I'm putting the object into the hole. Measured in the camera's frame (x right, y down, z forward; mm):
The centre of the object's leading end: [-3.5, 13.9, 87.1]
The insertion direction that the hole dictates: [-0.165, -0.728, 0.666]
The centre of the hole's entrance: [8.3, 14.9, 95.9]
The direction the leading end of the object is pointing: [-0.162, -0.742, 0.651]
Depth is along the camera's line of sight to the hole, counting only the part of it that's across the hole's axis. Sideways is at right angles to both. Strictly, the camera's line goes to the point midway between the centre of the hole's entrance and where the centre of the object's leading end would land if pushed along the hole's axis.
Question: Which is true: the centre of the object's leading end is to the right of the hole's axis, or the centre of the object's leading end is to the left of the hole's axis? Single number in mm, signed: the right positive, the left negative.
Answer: -11.4
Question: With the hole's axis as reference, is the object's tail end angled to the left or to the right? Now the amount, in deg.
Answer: 0 deg
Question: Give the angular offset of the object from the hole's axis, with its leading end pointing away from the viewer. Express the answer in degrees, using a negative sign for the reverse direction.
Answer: -1
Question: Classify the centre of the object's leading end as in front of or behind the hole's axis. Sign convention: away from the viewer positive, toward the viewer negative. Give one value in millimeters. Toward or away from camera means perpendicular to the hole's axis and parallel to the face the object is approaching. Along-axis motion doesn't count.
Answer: -8.8
